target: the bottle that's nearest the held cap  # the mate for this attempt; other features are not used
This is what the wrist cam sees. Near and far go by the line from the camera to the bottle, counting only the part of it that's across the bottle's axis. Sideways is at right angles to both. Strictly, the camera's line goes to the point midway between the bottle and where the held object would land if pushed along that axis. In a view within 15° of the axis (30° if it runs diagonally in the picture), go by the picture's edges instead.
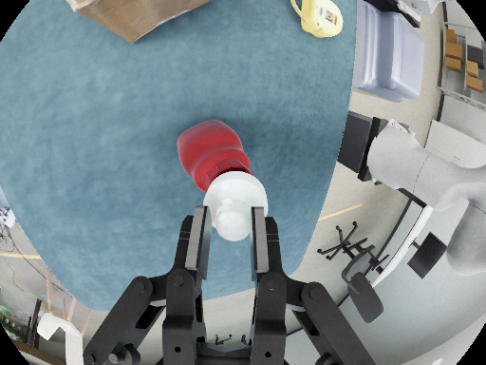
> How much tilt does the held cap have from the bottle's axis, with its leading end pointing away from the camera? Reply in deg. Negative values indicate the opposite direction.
17
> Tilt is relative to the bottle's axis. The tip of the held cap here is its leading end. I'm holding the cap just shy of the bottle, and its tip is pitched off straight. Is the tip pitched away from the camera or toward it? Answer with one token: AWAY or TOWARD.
AWAY
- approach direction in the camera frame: [-0.35, -0.48, 0.81]
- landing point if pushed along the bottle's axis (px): (231, 190)
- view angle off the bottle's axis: 36°
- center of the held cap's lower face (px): (236, 199)
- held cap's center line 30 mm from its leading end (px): (233, 223)
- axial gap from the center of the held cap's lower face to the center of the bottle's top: 12 mm
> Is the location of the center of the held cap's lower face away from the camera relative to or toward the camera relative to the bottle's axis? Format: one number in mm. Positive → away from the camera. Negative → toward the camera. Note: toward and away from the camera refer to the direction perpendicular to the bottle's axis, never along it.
2
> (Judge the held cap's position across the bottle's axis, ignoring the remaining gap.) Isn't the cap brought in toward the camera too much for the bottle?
No
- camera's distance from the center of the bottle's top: 14.4 cm
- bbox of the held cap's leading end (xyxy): [207, 171, 266, 223]
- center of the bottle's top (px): (232, 187)
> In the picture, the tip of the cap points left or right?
right
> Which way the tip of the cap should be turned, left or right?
It should be turned to the left.
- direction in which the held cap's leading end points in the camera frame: [0.02, -0.38, 0.92]
